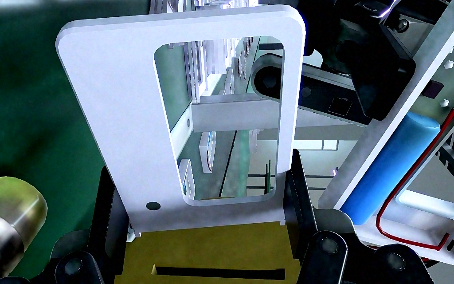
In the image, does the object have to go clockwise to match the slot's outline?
Yes.

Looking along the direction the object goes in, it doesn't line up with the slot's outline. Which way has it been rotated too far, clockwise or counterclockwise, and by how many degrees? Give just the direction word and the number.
counterclockwise 8.6

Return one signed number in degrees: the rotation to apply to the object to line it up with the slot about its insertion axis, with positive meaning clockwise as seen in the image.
8.6

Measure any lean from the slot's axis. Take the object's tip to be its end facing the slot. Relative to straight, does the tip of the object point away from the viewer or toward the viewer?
away
